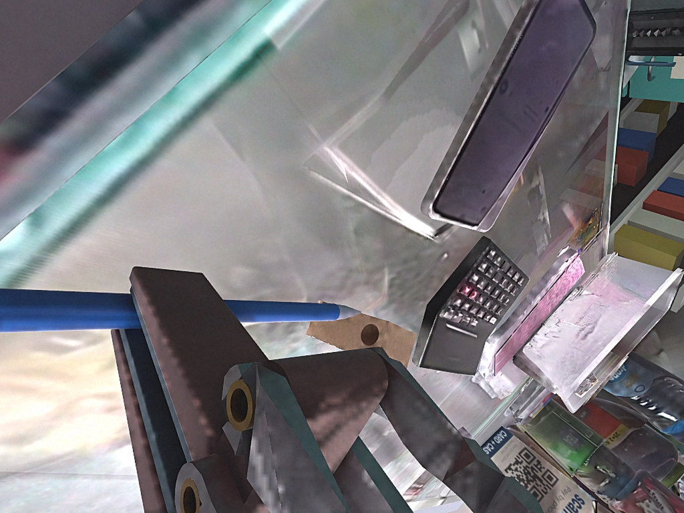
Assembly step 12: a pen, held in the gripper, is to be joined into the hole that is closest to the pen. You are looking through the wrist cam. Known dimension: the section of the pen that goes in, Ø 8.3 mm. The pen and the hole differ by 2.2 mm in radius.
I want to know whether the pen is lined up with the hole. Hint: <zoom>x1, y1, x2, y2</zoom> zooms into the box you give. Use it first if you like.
<zoom>300, 230, 430, 360</zoom>
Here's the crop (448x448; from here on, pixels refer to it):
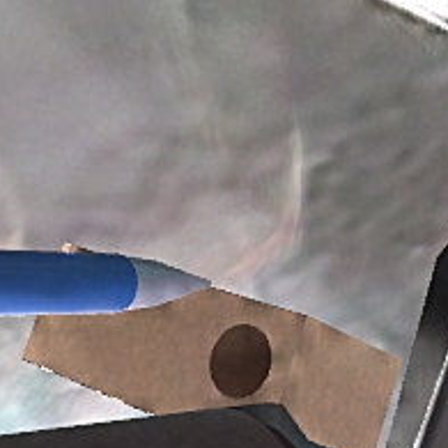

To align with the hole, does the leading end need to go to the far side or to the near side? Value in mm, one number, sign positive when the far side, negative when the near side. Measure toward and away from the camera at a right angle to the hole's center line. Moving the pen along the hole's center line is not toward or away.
+4

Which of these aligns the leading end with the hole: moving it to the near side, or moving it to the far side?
Far side

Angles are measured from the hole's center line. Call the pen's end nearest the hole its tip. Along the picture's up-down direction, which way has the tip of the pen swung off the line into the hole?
Upward

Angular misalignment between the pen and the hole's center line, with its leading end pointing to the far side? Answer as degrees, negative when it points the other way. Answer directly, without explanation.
+4

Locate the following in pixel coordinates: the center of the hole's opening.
(240, 360)

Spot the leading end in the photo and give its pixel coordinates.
(209, 283)

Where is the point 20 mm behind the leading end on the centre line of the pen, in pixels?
(124, 283)

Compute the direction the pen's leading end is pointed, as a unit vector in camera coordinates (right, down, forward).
[0.65, 0.13, 0.75]

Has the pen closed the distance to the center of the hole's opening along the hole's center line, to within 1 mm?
No

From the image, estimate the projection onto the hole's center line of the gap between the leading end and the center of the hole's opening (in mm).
21 mm

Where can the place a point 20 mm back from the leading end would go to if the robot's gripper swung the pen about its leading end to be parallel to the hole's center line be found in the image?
(129, 246)

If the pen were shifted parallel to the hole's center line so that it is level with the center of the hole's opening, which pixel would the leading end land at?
(278, 315)

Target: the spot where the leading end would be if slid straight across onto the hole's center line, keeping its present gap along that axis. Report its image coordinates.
(167, 332)
